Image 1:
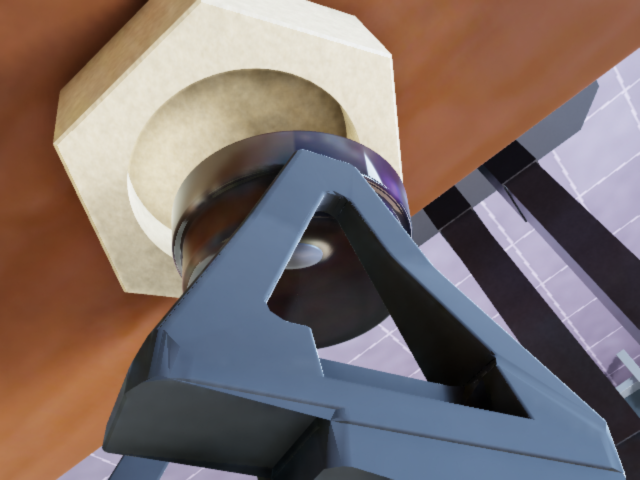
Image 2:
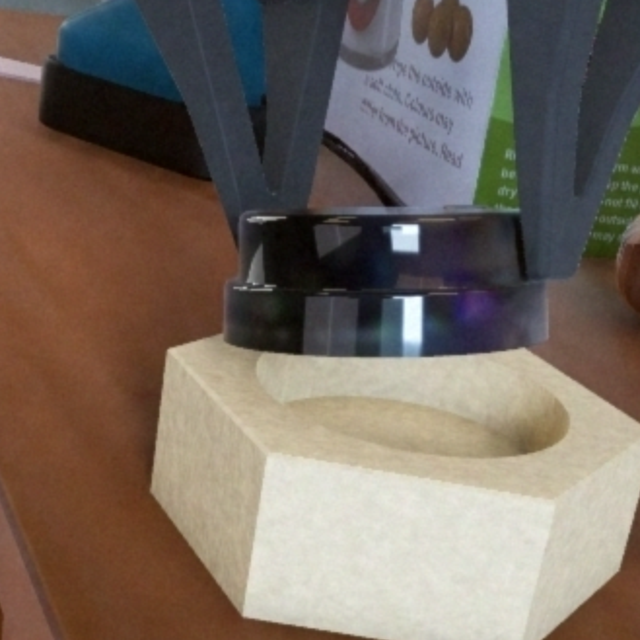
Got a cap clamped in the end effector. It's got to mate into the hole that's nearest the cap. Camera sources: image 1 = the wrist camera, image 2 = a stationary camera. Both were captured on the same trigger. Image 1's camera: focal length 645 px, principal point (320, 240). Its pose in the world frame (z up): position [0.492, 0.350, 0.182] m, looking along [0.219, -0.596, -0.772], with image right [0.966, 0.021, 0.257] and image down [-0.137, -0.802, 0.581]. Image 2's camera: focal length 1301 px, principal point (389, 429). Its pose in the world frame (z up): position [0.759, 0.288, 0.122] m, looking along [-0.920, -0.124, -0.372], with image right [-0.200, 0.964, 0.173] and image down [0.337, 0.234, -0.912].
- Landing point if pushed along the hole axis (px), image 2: (374, 396)
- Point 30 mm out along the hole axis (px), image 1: (272, 246)
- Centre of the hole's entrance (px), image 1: (249, 181)
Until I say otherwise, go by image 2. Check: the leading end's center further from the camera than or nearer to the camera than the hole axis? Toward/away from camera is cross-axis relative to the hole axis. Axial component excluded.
Nearer
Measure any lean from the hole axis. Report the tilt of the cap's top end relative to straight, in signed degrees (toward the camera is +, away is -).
-11°
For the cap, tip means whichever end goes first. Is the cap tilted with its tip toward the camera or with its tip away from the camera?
It's tilted 11° with its tip toward the camera.
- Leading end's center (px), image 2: (385, 335)
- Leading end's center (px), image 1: (291, 222)
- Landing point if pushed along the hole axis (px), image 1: (281, 197)
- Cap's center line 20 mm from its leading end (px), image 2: (385, 230)
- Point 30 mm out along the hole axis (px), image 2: (442, 245)
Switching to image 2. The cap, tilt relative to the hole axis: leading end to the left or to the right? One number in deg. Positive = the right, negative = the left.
11
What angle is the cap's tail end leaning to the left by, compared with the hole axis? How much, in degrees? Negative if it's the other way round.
11
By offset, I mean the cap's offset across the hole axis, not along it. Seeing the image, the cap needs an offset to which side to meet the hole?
The right
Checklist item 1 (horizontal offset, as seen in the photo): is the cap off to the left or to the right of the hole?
Left
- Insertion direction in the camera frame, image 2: [-0.17, 0.91, 0.37]
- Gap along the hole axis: 12.6 mm
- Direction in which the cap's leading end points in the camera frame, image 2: [0.00, 0.98, 0.19]
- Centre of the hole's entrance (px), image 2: (414, 389)
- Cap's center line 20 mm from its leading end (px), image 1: (296, 282)
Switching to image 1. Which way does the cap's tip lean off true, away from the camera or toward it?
Toward
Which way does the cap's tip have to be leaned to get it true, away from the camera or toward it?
Away
